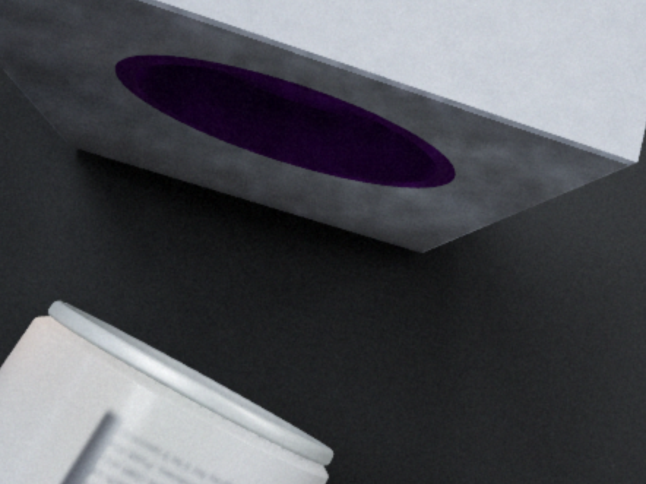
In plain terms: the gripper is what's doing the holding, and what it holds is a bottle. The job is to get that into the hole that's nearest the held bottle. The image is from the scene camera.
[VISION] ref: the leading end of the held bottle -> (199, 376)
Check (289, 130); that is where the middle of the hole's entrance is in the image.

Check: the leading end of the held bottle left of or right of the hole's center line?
Left
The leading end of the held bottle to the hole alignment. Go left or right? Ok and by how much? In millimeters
Right, 1 mm
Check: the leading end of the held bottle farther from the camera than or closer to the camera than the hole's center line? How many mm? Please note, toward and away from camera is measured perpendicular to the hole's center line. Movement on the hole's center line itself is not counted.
Closer, 6 mm
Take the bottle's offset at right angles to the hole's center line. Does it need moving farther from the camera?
Yes.
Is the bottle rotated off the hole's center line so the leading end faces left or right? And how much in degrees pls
Right, 13 deg
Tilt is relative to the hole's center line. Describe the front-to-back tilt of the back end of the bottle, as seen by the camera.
Leaning toward the camera
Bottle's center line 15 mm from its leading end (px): (152, 452)
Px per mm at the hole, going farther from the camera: 1.1
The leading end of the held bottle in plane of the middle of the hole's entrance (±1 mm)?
No
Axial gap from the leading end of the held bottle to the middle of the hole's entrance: 51 mm
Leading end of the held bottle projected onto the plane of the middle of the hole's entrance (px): (284, 121)
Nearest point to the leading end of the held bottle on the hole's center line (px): (207, 376)
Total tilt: 13 deg
